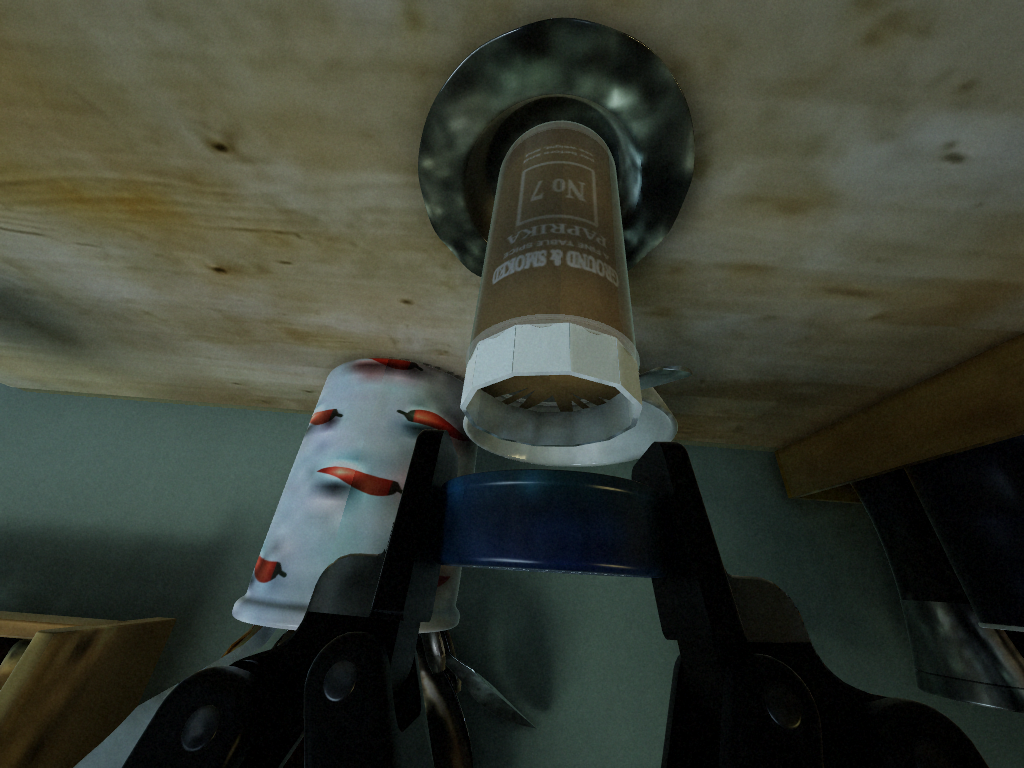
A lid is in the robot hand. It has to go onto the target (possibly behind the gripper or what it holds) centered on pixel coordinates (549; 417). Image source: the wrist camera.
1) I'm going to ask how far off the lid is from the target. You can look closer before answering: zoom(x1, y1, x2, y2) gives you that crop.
zoom(380, 270, 740, 630)
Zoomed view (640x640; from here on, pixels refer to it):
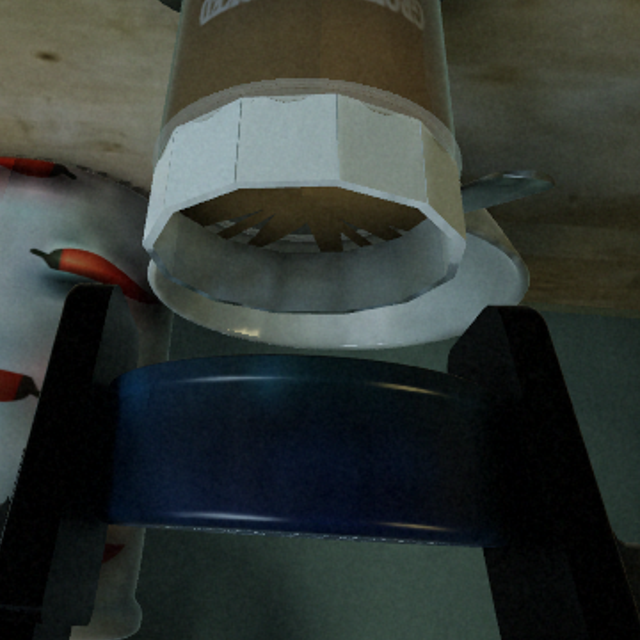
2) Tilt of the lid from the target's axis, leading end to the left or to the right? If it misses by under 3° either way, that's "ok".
ok
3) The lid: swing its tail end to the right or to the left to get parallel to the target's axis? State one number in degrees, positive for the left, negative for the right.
1
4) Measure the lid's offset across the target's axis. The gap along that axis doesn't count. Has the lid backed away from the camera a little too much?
Yes
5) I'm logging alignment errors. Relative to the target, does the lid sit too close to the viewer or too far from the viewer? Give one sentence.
It sits too far from the viewer.
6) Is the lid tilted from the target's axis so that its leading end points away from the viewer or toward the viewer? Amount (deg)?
1° toward
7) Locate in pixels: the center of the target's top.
(300, 261)
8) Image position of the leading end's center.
(296, 403)
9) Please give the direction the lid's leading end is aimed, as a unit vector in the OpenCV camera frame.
[0.05, -0.88, 0.48]
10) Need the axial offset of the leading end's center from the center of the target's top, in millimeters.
18.8
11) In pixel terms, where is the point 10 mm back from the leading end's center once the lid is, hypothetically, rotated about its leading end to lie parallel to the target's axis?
(294, 482)
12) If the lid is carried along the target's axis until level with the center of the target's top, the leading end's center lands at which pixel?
(299, 278)
